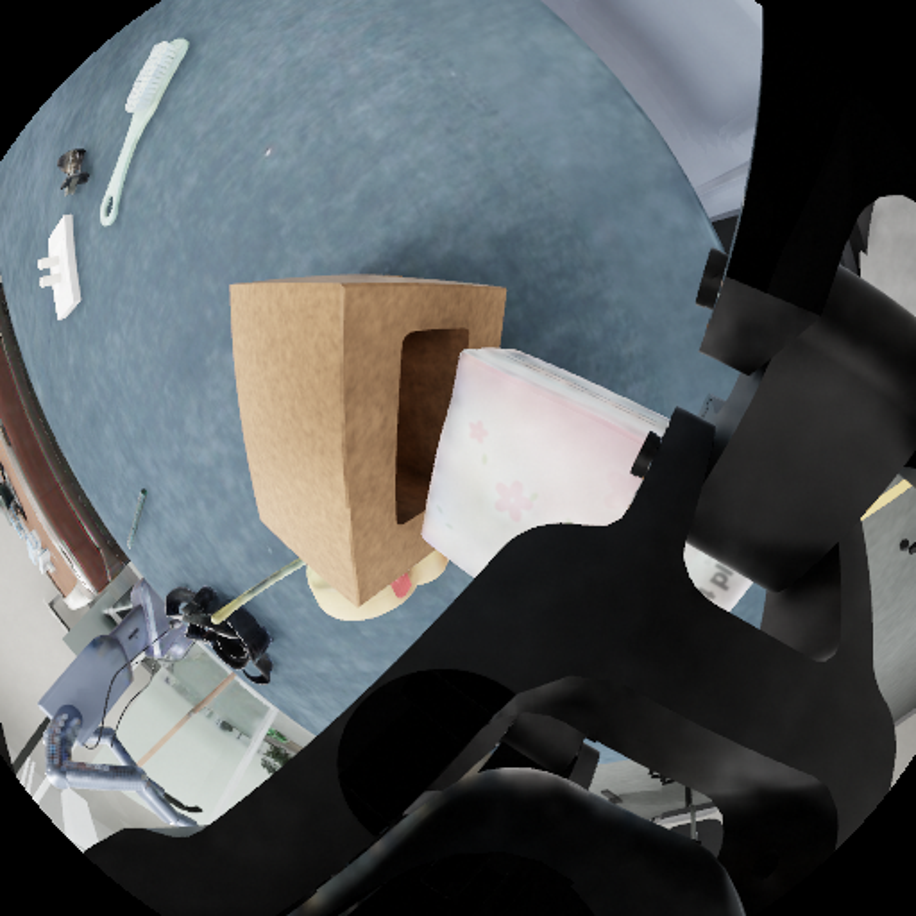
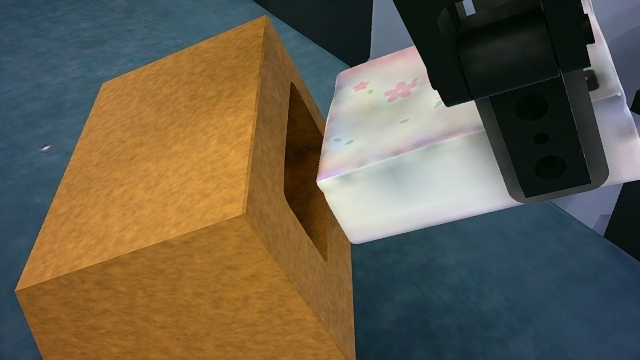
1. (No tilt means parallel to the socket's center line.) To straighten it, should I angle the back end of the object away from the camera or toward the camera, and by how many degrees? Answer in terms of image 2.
Away from the camera, 7 degrees

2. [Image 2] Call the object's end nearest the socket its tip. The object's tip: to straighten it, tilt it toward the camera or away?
Toward, by 7°.

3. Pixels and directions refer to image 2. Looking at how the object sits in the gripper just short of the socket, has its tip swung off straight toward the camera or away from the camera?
Its tip has swung 7° away from the camera.

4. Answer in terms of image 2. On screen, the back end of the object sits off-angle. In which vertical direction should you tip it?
Up

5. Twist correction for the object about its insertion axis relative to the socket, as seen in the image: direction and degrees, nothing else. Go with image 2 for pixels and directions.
counterclockwise 3°

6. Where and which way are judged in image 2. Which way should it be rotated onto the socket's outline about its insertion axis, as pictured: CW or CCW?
CCW
